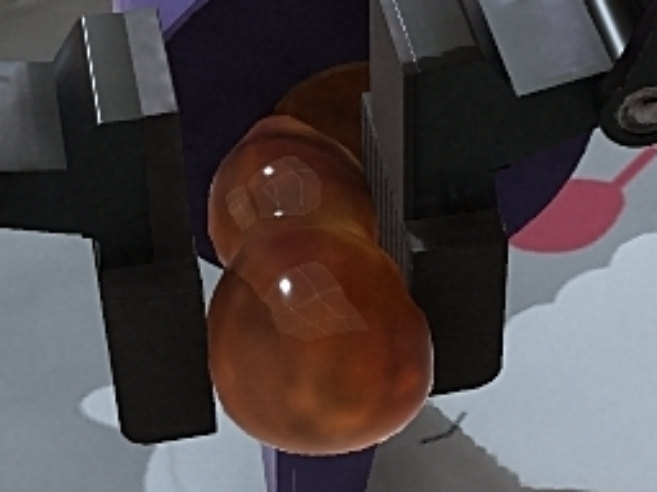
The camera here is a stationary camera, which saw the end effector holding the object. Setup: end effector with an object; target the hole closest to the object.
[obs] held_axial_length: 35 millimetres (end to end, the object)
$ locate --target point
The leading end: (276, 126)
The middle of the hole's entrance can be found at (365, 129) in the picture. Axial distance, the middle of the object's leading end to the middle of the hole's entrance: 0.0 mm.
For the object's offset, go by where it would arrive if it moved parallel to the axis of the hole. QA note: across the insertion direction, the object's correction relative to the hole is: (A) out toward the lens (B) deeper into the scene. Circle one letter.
B

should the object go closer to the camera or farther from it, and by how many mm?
farther from the camera, 3 mm

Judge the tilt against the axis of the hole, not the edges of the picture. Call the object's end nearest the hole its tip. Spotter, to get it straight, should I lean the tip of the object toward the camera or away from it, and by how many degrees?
Toward the camera, 2°

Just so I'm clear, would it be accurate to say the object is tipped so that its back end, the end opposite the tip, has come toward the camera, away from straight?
Yes
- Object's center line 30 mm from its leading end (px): (325, 374)
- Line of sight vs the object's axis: 41 degrees
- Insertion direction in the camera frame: [-0.11, -0.63, 0.76]
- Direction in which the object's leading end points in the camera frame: [-0.12, -0.61, 0.78]
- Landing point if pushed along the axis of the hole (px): (276, 126)
